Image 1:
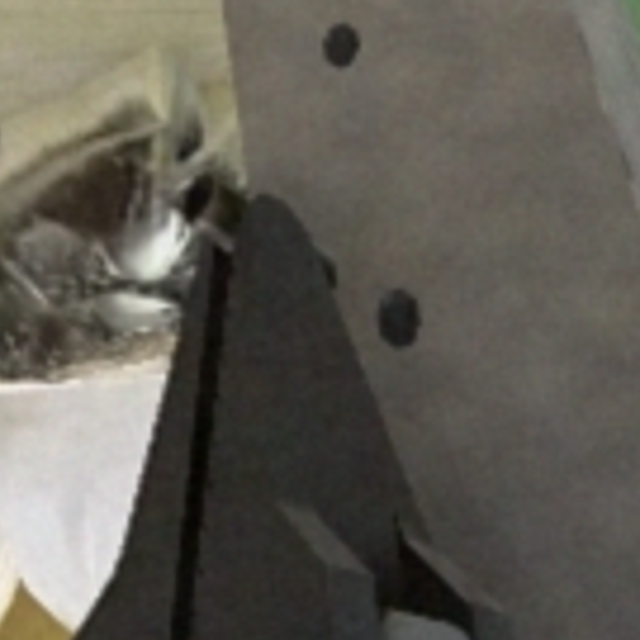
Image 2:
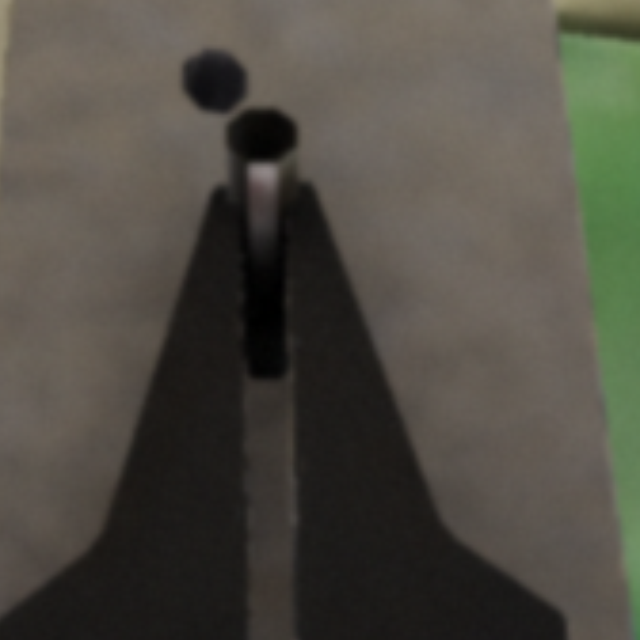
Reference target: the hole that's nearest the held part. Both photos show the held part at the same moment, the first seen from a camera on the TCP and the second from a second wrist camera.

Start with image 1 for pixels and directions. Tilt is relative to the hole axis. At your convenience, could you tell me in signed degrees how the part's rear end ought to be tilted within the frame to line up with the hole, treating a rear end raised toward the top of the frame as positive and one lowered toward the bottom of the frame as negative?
-5.6°
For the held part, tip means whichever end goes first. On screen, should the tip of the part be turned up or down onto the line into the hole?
up
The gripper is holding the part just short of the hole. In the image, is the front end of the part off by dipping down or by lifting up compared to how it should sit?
down
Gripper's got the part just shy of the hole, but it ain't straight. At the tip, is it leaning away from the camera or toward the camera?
Toward
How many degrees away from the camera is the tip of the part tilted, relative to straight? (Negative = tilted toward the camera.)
-19.4°
